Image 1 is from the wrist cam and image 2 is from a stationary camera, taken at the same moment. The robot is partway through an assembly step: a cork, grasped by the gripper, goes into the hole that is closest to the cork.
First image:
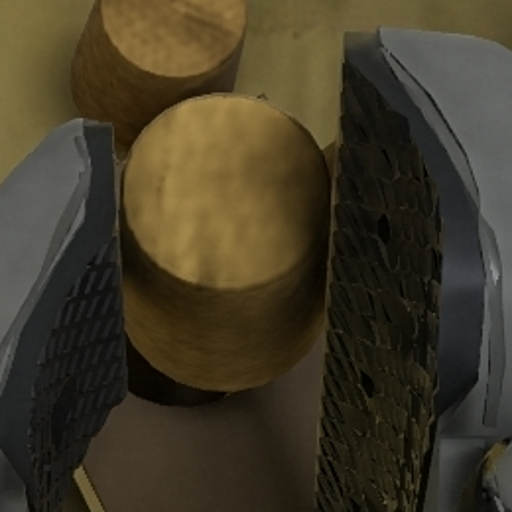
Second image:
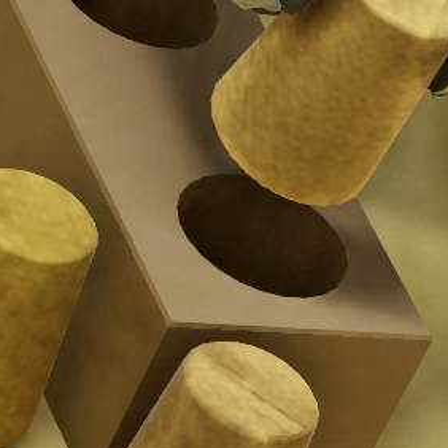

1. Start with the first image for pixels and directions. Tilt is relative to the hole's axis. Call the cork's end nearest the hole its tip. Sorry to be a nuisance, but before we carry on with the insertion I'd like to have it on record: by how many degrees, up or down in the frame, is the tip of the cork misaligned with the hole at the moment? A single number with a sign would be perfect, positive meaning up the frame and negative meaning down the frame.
-7.0°

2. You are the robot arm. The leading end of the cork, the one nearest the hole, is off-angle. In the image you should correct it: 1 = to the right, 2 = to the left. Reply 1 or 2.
2

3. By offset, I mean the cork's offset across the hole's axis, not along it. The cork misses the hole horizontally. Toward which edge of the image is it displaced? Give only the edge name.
right
